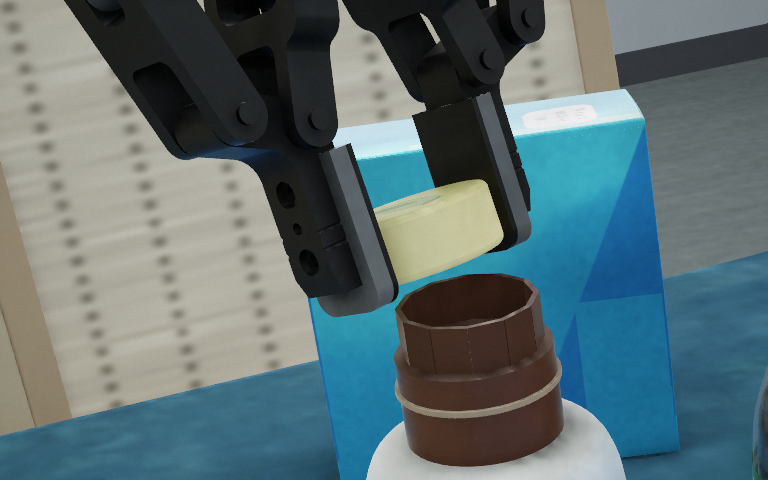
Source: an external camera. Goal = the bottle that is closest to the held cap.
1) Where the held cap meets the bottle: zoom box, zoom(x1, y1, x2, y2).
zoom(250, 120, 570, 440)
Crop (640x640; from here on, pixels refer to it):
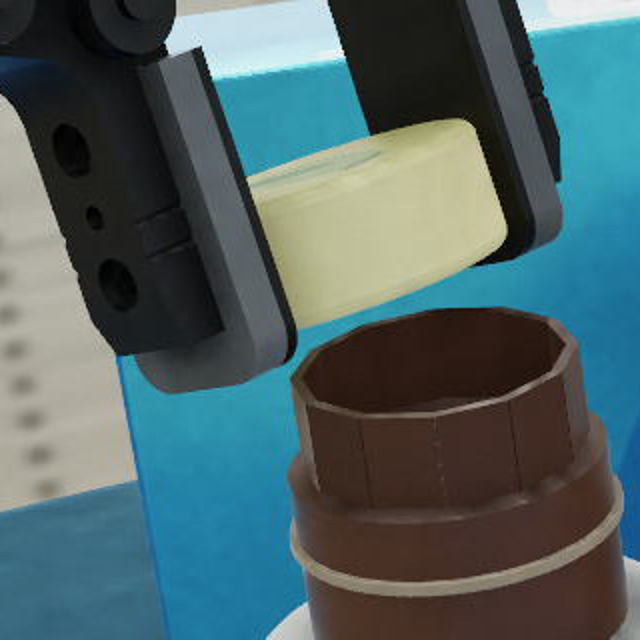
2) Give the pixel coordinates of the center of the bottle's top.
(433, 360)
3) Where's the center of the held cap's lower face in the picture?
(351, 290)
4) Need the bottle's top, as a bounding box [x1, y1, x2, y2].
[290, 306, 575, 418]
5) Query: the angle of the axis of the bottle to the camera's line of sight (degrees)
68°
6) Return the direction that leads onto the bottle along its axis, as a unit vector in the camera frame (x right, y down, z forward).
[0.15, 0.93, 0.33]
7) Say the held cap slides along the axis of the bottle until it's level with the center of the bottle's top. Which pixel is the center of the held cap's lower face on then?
(360, 349)
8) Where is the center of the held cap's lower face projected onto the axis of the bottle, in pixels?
(424, 301)
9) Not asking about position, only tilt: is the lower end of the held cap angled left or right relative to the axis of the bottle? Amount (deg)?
right, 10°
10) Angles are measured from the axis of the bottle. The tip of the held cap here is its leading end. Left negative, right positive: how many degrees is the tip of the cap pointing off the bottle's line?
10°
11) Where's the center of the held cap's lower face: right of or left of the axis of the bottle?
left
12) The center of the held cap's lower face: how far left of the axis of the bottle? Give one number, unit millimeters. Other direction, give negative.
8
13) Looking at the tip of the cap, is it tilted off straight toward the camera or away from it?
Toward
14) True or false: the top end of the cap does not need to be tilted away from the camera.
True
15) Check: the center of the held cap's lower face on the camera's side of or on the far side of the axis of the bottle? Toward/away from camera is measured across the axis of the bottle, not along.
far side
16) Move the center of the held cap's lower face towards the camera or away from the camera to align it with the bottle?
towards
